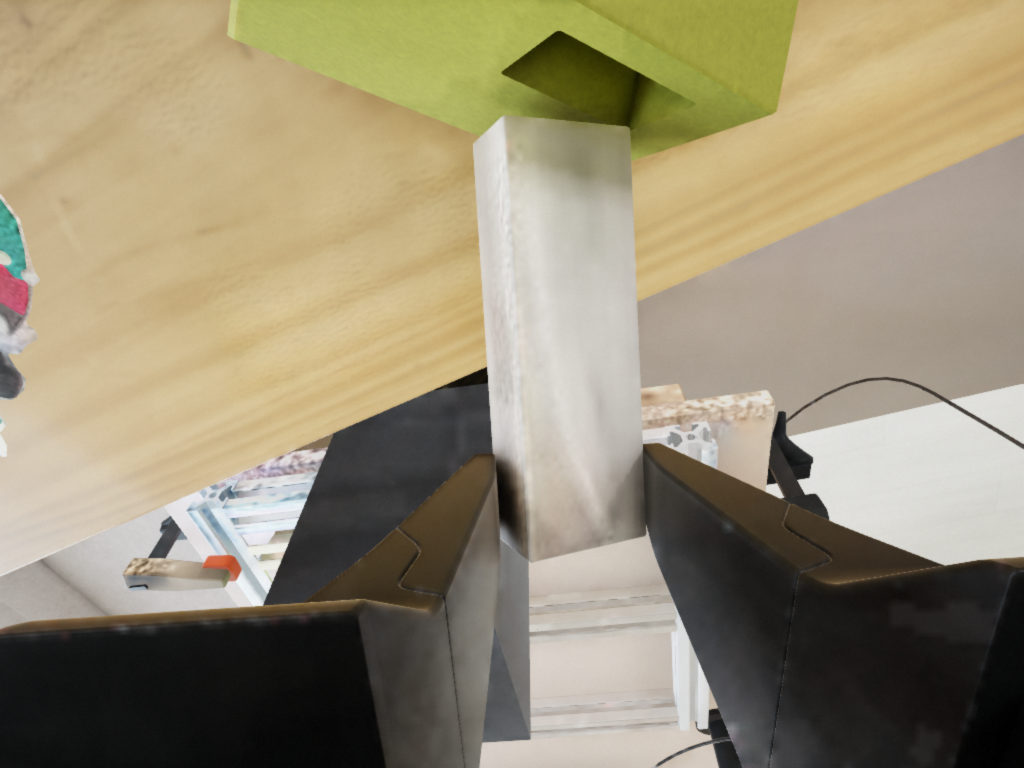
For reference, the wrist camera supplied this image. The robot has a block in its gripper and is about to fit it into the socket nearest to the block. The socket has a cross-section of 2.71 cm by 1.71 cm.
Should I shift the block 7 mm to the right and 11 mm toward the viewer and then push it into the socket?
Not yet. Swing the block's tail end 14° to the left and 4° toward the viewer, pivoting on its leading end. Roll it 6° clockwise, as seen from its tail end. Then make that move, and slide it straight in.

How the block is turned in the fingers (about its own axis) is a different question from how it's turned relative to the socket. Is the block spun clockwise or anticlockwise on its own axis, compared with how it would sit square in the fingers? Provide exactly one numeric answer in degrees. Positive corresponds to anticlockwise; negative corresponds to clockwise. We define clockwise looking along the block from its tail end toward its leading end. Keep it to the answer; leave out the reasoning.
-22

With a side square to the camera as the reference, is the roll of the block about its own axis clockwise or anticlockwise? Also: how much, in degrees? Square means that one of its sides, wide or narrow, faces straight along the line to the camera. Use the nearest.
Clockwise, 28°

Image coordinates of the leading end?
(550, 134)

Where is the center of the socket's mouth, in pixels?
(597, 88)

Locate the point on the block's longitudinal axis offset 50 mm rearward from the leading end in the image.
(564, 410)

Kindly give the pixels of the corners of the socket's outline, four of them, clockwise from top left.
(499, 73), (557, 28), (697, 104), (627, 132)

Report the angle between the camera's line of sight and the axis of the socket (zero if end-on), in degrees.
64°

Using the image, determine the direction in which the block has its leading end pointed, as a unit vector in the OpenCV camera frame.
[-0.06, -0.99, -0.09]

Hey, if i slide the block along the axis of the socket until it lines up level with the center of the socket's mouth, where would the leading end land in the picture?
(554, 111)
